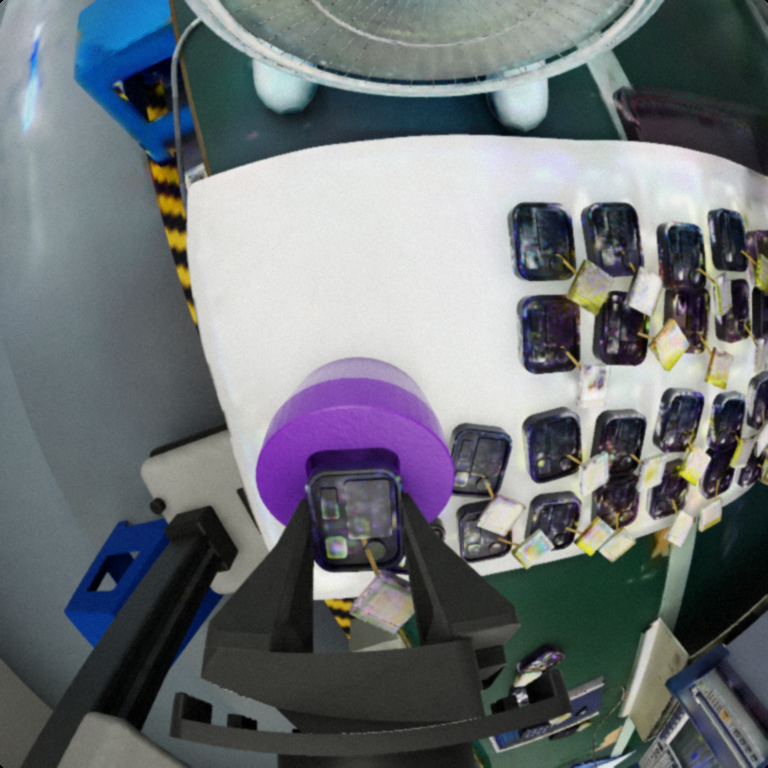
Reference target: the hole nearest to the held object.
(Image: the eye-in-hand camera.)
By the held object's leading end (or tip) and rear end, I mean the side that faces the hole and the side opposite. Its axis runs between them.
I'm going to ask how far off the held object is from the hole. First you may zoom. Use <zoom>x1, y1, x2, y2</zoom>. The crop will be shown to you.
<zoom>250, 380, 450, 580</zoom>
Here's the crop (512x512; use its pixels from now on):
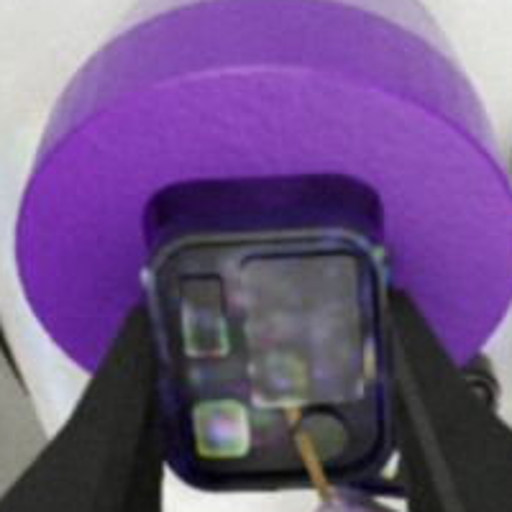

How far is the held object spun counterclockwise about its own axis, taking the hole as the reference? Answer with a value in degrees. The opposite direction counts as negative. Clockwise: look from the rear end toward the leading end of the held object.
-1

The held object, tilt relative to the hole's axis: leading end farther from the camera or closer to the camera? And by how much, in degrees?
26° farther

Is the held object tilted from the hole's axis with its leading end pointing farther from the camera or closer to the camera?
Farther
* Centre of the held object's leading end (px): (272, 338)
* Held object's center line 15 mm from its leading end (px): (272, 374)
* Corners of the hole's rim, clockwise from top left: (132, 182), (384, 168), (385, 363), (176, 373)
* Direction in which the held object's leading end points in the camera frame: [-0.07, -0.06, 1.00]
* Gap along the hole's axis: 13.5 mm
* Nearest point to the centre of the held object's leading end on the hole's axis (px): (270, 337)
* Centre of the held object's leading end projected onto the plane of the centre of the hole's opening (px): (271, 283)
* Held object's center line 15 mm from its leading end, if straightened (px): (273, 405)
